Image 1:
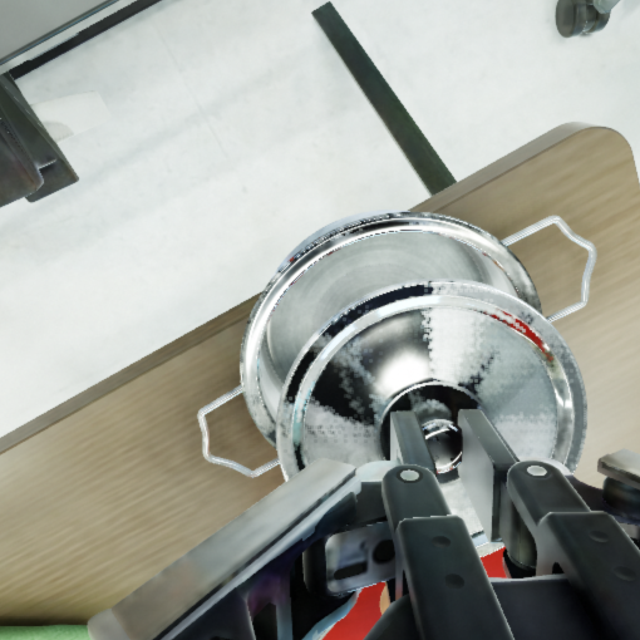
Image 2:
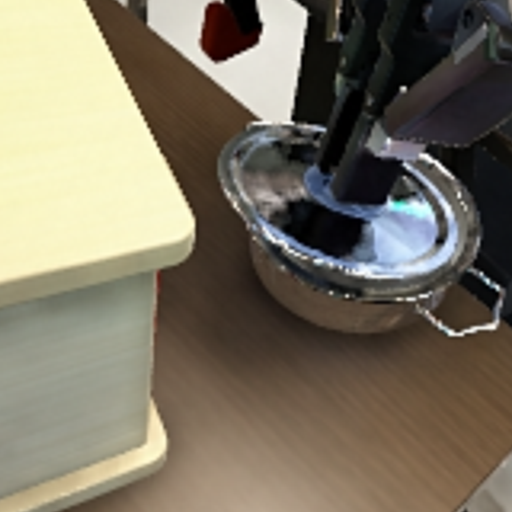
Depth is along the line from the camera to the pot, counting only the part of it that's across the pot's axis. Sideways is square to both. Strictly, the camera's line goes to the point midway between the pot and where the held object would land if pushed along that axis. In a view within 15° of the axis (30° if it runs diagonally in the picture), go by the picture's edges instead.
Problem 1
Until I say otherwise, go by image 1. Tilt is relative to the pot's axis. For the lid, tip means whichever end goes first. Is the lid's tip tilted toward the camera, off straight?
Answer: No.

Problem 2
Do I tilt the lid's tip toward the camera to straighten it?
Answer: Yes.

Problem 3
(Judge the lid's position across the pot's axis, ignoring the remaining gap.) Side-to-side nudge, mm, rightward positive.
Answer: -1 mm

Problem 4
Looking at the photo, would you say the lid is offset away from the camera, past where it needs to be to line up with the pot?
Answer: Yes
